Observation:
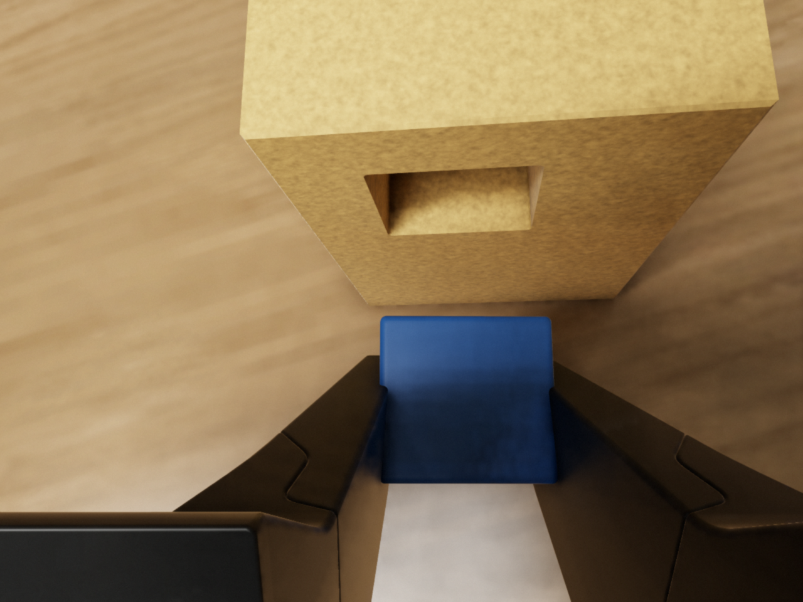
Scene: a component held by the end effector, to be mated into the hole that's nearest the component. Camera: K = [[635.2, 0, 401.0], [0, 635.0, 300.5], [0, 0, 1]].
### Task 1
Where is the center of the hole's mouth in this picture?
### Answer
x=455, y=205
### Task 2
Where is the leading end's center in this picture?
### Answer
x=457, y=329
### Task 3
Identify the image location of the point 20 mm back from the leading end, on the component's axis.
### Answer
x=459, y=451
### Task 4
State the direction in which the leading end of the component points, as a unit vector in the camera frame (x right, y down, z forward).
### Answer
[0.00, -0.98, 0.20]
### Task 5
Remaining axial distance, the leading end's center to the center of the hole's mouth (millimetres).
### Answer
19.7 mm
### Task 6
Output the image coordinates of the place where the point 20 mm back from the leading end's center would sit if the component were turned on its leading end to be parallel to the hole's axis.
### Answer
x=460, y=451
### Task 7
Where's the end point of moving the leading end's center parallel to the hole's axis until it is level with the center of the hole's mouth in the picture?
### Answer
x=455, y=218
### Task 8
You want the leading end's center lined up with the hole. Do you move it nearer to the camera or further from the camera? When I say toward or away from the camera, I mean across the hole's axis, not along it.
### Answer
Nearer
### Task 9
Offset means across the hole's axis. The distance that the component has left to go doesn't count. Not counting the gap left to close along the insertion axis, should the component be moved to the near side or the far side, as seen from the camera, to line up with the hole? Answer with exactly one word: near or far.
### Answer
near
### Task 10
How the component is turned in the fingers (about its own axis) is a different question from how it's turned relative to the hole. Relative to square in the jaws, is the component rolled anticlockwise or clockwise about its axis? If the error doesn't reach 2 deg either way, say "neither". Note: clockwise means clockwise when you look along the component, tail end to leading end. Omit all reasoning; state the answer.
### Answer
neither
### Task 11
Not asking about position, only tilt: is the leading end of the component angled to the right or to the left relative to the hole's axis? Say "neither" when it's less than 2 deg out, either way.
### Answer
neither
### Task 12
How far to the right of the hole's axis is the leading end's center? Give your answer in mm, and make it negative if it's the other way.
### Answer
-0.2
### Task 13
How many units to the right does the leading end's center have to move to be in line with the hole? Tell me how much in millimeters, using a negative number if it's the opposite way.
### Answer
0.2
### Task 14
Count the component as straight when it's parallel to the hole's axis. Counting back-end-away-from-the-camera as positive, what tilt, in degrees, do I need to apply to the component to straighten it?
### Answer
-2 degrees
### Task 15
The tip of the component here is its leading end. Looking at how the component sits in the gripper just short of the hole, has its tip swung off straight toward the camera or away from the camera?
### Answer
Its tip has swung 2° toward the camera.
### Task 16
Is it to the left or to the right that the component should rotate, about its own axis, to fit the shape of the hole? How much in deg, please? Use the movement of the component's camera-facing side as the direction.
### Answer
Left, 8 deg
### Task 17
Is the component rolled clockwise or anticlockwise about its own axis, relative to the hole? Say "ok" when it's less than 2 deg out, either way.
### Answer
Clockwise
